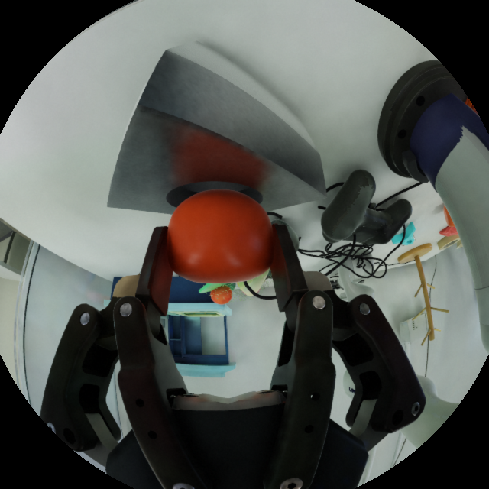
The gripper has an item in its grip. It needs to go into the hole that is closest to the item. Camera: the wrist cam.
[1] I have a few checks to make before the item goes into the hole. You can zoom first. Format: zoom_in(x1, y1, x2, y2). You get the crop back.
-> zoom_in(140, 140, 330, 330)
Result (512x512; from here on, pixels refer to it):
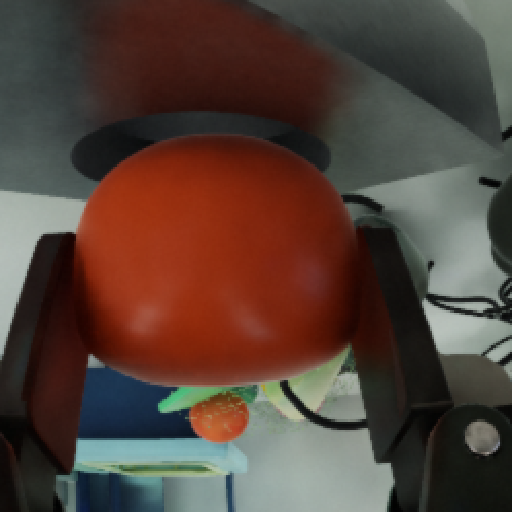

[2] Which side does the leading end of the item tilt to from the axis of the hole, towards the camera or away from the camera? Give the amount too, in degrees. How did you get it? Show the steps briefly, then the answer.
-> If it were straight, the item would be seen about 71° from end-on
It's seen about 72° from end-on
Its rear end leans 72 - 71 = 1° away from the camera, so its leading end points towards the camera
Answer: Towards, 1°

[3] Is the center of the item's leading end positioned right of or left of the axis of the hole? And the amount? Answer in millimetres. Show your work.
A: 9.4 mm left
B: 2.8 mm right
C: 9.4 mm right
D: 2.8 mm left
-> Leading end at (214, 158), hole at (201, 164)
Gap along the axis ≈ 0.7 mm
Pushed straight in, it lands at (214, 155)
Its miss has a component of 13.1 px right
Scale that way ≈ 4.75 px/mm
Offset = 13.1 / 4.75 = 2.8 mm
Answer: B

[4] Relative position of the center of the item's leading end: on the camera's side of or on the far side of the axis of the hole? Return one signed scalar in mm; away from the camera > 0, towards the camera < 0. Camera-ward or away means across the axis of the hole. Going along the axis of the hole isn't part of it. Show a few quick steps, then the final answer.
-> Leading end at (214, 158), hole at (201, 164)
Gap along the axis ≈ 0.7 mm
Pushed straight in, it lands at (214, 155)
Its miss has a component of 8.8 px towards the camera
Scale that way ≈ 1.52 px/mm
Offset = 8.8 / 1.52 = 5.8 mm
Answer: -5.8

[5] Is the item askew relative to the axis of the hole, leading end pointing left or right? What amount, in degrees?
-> 0°

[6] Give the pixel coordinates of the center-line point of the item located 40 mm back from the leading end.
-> (217, 357)

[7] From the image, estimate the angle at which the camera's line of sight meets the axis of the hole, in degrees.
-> 72°

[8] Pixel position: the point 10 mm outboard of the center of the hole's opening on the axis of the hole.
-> (200, 209)

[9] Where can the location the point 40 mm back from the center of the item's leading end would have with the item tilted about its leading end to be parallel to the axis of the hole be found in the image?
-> (216, 357)
